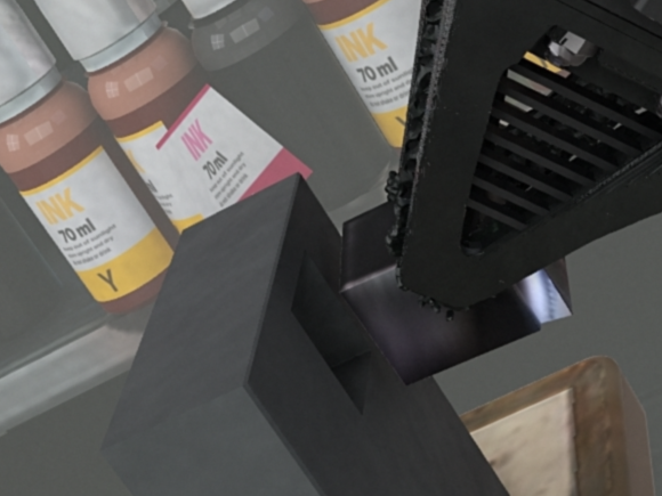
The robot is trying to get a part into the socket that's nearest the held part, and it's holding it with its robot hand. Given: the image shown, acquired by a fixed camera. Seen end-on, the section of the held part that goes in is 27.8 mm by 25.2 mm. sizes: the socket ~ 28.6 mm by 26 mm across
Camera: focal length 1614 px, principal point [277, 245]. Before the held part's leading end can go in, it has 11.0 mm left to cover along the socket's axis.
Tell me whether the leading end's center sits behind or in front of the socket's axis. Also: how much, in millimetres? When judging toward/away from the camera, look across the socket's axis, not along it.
In front, 1.1 mm

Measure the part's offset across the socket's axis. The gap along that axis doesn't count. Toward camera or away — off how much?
1.1 mm toward the camera.

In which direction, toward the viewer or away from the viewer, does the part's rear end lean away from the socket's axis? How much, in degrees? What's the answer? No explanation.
0 degrees

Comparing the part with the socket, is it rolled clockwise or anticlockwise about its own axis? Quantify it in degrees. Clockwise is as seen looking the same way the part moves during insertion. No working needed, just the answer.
Anticlockwise, 8 degrees

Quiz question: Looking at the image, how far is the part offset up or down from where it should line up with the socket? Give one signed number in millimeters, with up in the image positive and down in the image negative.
+1.6 mm

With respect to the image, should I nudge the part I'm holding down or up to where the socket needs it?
down

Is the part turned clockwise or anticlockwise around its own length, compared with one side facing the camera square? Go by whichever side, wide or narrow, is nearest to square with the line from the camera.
Anticlockwise
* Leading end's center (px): [373, 303]
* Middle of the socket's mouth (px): [333, 331]
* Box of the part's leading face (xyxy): [337, 222, 405, 387]
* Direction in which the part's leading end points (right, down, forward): [-0.85, 0.39, 0.34]
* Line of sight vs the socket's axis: 71 degrees
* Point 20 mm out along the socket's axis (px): [416, 292]
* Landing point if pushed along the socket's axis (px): [328, 324]
